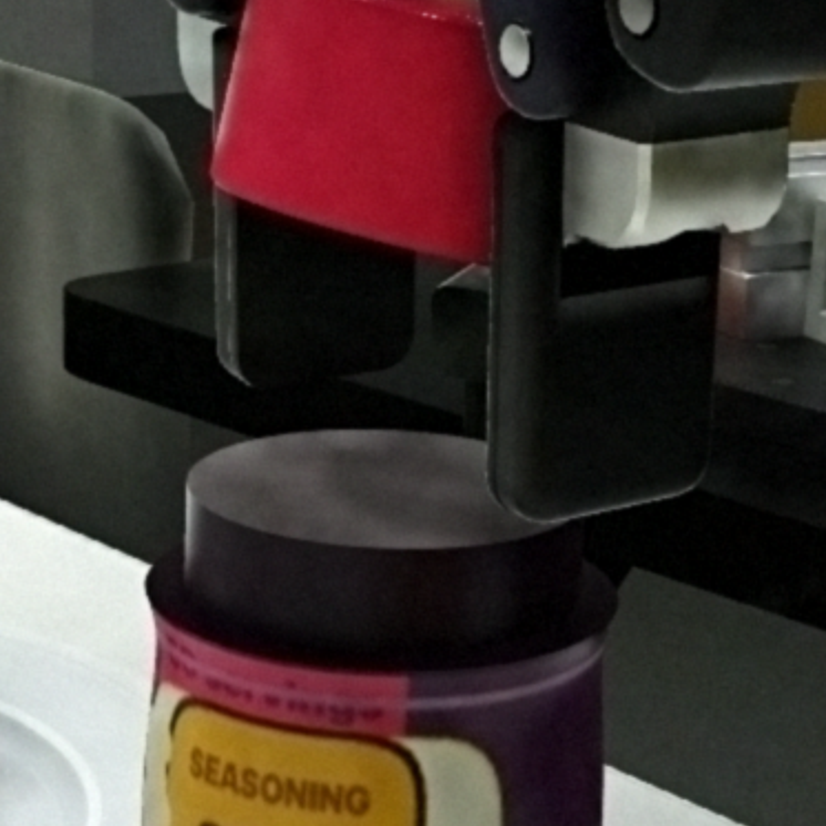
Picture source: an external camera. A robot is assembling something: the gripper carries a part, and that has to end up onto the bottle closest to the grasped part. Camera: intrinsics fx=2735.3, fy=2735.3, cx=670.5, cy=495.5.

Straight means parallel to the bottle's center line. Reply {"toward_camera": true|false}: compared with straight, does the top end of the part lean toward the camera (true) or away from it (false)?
{"toward_camera": false}

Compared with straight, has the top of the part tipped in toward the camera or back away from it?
It has tipped 5.7 degrees back away from the camera.

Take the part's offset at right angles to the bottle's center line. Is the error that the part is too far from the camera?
No

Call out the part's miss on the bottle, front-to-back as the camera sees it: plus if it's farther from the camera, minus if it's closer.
-9.4 mm

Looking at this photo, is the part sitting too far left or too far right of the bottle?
It's sitting too far right.

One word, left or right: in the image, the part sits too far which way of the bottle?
right

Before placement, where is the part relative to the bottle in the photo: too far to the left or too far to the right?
It's too far to the right.

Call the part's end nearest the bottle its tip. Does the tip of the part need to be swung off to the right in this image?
Yes.

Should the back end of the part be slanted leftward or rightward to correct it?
It should be slanted leftward.

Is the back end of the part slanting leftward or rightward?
It slants rightward.
